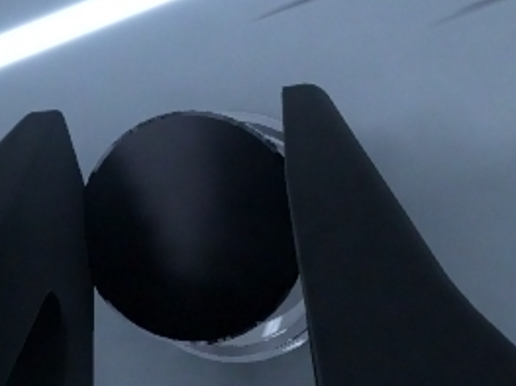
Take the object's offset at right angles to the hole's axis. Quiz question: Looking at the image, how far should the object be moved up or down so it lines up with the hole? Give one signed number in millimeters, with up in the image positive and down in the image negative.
-5.8 mm
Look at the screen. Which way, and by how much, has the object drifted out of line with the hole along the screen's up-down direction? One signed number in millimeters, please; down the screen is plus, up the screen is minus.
-5.8 mm
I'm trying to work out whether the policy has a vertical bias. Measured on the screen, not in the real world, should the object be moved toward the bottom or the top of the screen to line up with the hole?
Bottom
